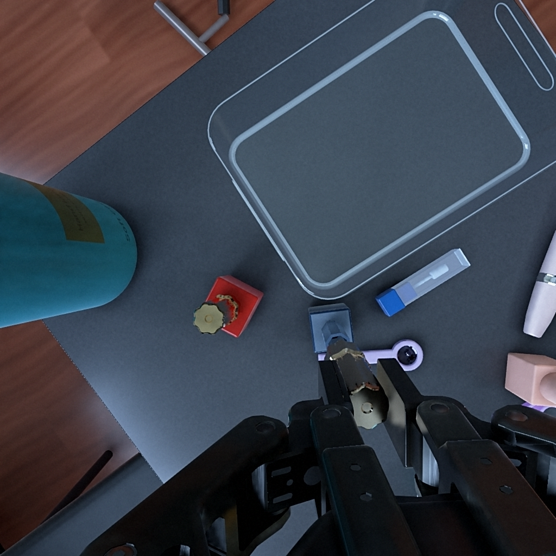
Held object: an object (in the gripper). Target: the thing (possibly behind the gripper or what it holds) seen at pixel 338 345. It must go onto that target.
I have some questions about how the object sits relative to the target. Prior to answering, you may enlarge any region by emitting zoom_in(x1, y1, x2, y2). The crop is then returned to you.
zoom_in(290, 290, 390, 390)
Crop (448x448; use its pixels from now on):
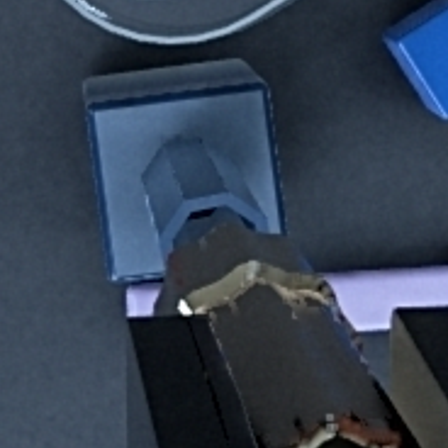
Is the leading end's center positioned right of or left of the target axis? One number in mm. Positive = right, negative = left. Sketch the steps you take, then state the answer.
Leading end at (235, 302), target at (216, 249)
Gap along the axis ≈ 29.2 mm
Pushed straight on, it lands at (213, 249)
Its miss has a component of 3.5 px left
Scale that way ≈ 8.75 px/mm
Offset = 3.5 / 8.75 = 0.4 mm
=> -0.4
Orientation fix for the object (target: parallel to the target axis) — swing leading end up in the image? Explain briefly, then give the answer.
Leading end at (235, 302)
30 mm back along its center line: (289, 414)
If it were straight, that would be at (266, 376)
The difference has a component of 38.8 px down in the image
At about 11.53 px/mm, that's 38.8 / 11.53 = 3.4 mm
Its tail end leans asin(3.4 / 30) = 7° that way, so its leading end points up in the image
=> No
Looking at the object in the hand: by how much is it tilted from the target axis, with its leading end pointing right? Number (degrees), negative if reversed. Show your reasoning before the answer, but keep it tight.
Leading end at (235, 302)
30 mm back along its center line: (289, 414)
If it were straight, that would be at (266, 376)
The difference has a component of 24.0 px right
At about 11.71 px/mm, that's 24.0 / 11.71 = 2.0 mm
Its tail end leans asin(2.0 / 30) = 4° that way, so its leading end points left
=> -4
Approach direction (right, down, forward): [0.05, -0.04, 1.00]
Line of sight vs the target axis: 11°
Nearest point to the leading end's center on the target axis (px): (239, 303)
